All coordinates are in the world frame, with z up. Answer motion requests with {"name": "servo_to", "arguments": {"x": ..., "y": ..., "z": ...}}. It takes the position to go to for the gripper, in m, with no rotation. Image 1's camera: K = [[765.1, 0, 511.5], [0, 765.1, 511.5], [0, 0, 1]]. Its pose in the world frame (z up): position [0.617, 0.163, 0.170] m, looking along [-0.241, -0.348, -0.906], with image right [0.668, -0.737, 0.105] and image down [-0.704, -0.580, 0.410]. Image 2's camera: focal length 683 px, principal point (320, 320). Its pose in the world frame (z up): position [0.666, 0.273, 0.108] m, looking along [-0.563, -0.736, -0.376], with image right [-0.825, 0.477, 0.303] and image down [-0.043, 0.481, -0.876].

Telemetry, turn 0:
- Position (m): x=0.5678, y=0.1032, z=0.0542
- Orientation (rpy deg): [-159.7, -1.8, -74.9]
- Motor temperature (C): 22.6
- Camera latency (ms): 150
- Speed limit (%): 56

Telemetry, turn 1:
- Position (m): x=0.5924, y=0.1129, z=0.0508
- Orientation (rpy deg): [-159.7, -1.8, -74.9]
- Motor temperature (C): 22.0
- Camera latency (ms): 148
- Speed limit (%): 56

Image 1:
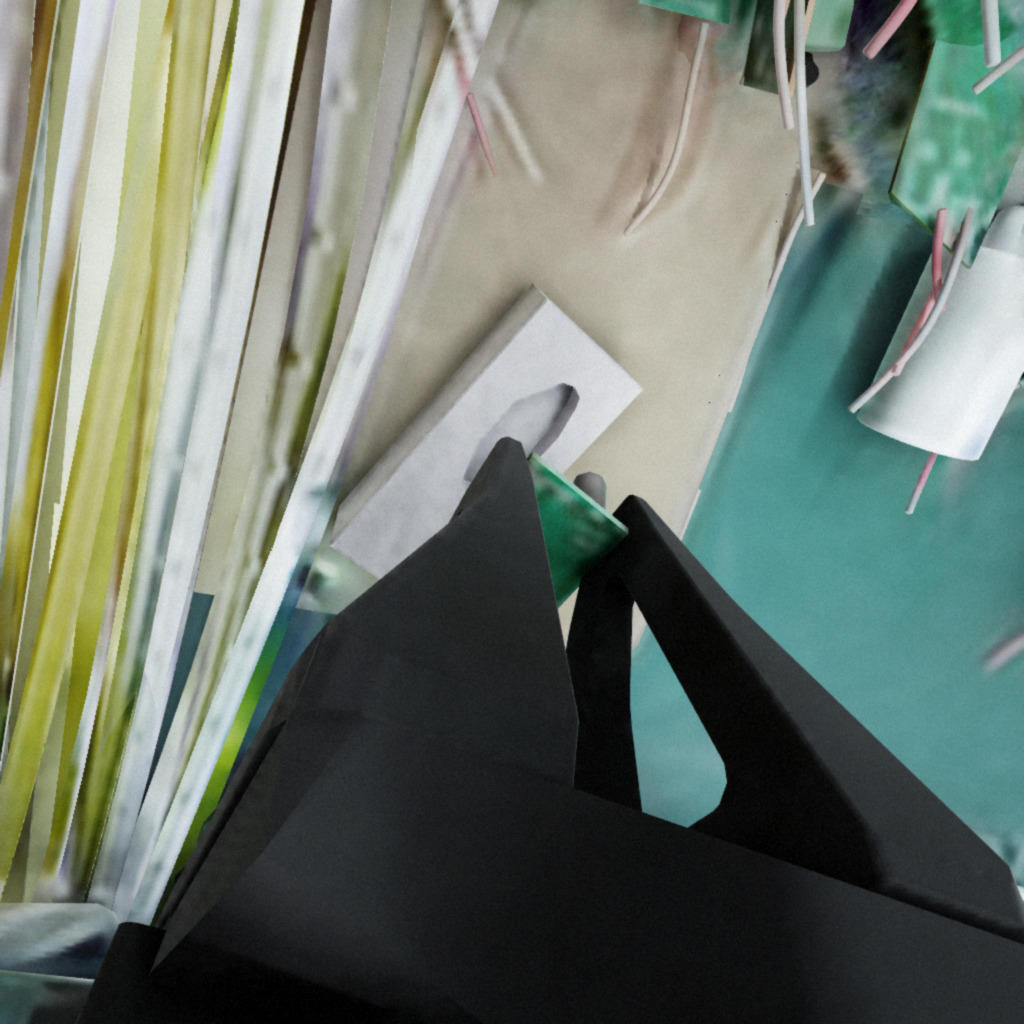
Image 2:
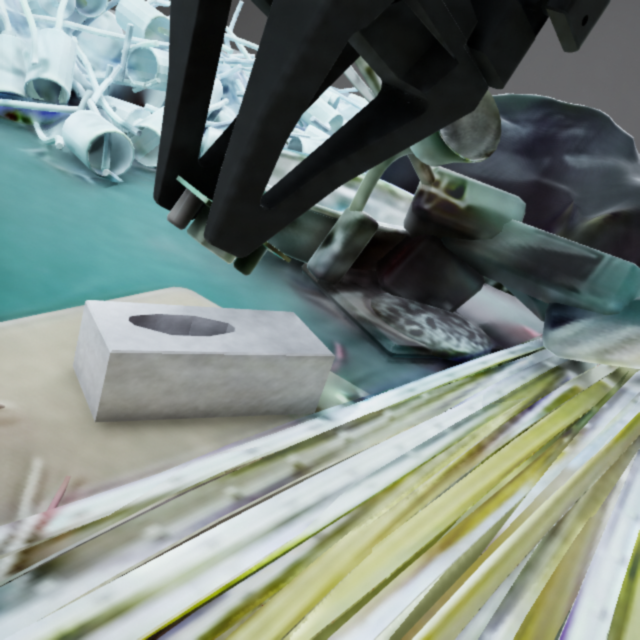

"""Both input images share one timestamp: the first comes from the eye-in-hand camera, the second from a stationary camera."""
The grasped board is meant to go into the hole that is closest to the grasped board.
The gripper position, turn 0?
x=0.5678, y=0.1032, z=0.0542
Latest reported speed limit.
56%
